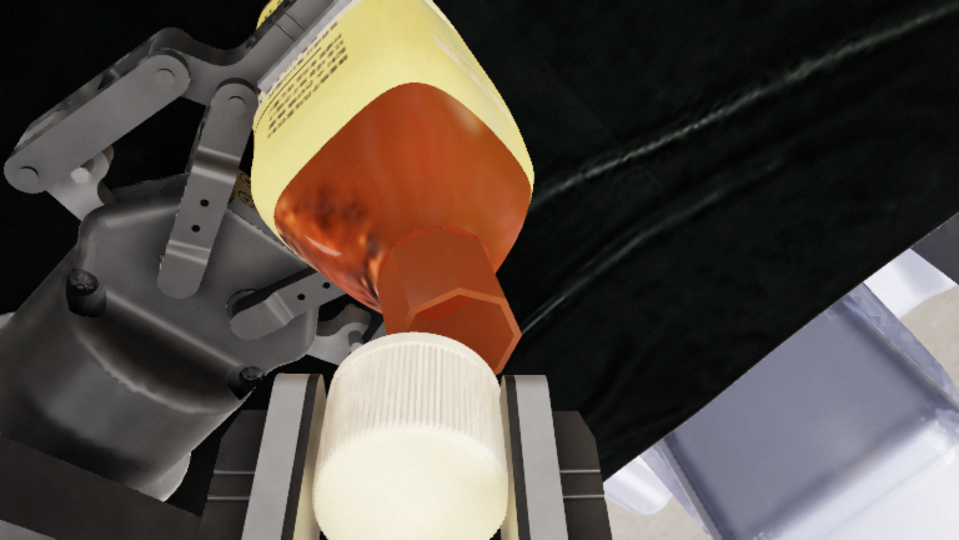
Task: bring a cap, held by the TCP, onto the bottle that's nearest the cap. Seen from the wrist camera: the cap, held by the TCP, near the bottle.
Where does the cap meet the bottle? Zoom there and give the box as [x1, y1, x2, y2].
[170, 140, 570, 540]
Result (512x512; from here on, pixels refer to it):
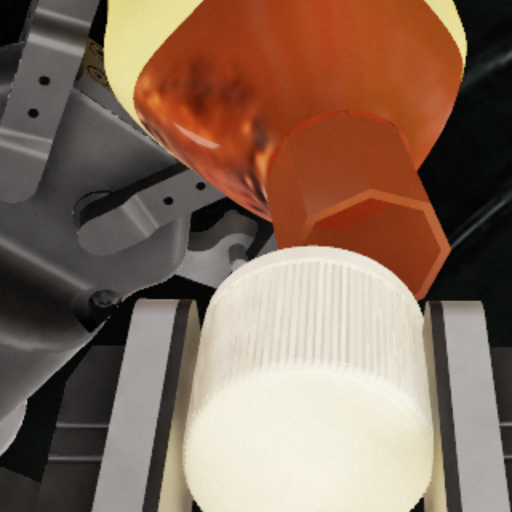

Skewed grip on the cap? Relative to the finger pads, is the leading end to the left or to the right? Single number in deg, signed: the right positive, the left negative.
0

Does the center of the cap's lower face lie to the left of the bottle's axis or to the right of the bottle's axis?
Left

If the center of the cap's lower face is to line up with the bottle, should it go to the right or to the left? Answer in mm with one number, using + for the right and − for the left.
10.1

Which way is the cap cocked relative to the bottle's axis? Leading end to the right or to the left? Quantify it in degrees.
Right, 10 deg

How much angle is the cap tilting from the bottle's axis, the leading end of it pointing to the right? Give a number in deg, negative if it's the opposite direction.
10

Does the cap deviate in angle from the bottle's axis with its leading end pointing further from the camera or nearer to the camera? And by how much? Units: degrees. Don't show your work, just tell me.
Further, 9 deg

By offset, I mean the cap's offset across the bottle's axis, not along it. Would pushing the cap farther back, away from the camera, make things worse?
Yes
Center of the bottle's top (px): (369, 259)
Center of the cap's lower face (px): (316, 336)
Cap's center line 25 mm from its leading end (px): (310, 467)
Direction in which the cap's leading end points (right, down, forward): [-0.04, -0.46, 0.89]
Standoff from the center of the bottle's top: 7.2 mm
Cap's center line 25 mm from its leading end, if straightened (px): (352, 480)
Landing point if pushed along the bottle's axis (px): (308, 302)
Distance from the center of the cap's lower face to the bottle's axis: 11.0 mm
